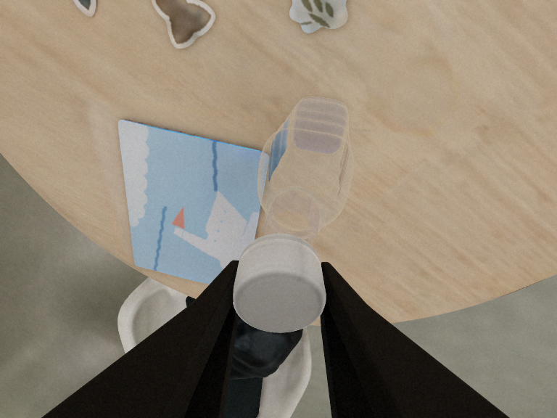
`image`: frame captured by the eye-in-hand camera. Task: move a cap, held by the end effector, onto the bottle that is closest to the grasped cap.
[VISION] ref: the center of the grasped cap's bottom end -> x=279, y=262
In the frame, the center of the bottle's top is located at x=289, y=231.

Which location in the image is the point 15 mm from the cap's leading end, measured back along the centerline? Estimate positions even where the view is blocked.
x=279, y=290
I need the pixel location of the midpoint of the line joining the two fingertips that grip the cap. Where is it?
x=280, y=272
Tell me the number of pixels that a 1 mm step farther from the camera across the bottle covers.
1.7
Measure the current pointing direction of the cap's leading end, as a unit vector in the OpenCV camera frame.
[0.02, -0.51, 0.86]
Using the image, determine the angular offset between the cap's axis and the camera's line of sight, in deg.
42
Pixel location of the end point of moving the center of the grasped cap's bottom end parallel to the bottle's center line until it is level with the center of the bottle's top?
x=289, y=228
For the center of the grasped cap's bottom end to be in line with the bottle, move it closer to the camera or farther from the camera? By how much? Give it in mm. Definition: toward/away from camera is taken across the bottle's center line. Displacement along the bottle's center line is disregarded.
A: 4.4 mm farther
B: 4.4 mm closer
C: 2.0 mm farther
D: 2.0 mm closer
C
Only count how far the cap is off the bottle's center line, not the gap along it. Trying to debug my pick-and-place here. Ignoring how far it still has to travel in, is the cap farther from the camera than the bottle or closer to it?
Closer
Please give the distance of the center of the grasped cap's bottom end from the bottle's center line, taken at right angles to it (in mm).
2.1
